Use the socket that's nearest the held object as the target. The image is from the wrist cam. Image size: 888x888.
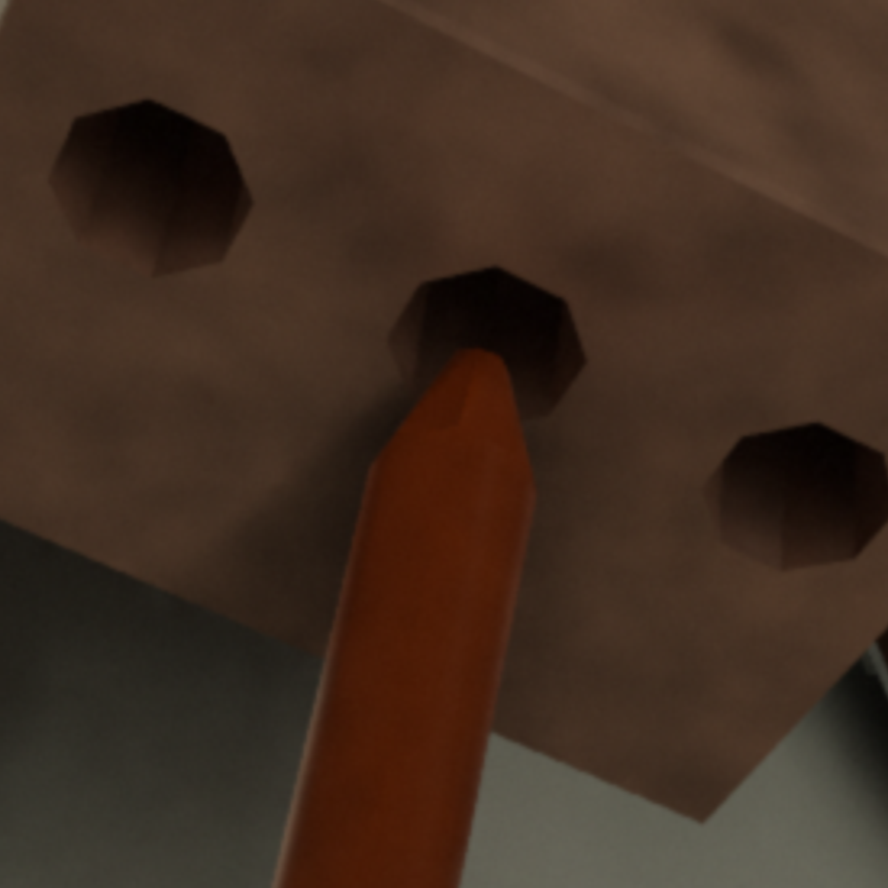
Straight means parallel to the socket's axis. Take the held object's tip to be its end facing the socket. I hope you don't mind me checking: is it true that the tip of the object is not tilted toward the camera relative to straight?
No

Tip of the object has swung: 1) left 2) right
2

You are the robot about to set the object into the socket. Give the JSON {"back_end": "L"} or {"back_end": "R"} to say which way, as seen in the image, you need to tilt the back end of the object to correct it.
{"back_end": "R"}

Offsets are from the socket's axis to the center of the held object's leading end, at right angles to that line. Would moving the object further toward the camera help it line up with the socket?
Yes

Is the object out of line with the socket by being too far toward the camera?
No

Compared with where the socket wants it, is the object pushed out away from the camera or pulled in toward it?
Pushed out
